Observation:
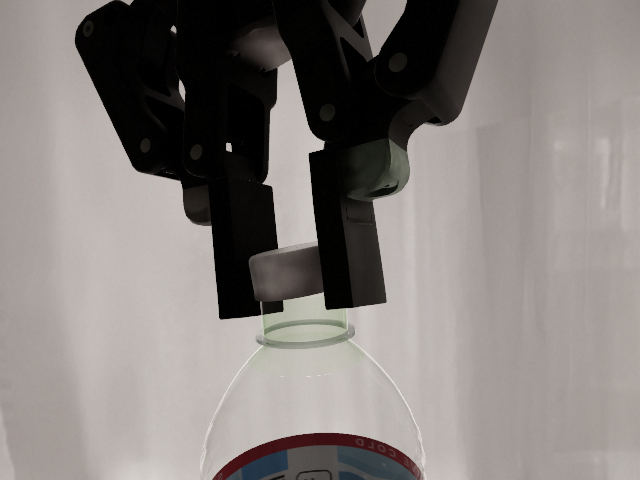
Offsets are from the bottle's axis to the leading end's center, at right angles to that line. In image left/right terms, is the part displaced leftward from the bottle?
No
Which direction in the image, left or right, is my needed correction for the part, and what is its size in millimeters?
Left, 0.7 mm
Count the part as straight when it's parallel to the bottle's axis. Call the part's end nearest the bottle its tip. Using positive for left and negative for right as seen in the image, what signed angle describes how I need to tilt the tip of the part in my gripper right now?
8°
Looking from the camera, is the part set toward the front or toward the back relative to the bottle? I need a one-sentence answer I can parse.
It is set toward the front.
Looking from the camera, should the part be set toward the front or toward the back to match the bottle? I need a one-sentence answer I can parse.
It should be set toward the back.
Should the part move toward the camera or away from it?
away
